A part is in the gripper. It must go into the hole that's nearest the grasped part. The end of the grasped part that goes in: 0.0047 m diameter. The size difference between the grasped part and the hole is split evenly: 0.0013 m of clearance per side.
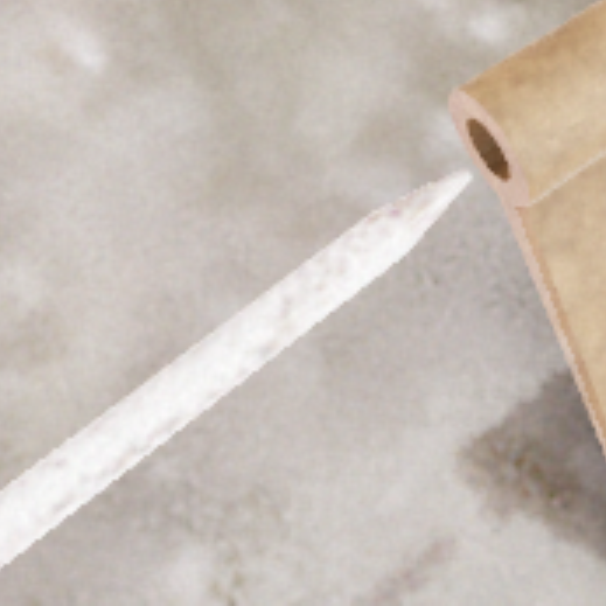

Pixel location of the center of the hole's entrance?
(488, 149)
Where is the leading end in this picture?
(467, 173)
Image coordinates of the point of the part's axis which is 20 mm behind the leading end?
(286, 309)
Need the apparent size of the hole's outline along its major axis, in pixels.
73
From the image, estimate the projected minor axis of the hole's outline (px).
22
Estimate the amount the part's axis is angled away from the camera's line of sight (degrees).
75.6
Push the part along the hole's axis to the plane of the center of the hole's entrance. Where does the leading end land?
(506, 148)
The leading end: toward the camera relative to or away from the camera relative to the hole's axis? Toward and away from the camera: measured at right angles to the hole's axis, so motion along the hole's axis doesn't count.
Toward
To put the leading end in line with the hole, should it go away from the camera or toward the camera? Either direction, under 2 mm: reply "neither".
Away
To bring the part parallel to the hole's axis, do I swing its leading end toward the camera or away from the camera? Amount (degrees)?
1.5° away
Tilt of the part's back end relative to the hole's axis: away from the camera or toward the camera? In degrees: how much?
1.5° away
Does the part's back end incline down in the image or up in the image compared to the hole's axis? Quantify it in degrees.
4.1° down
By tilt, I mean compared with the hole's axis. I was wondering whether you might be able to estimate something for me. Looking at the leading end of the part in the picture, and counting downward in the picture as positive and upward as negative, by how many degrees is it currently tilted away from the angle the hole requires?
-4.1°
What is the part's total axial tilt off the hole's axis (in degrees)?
4.4
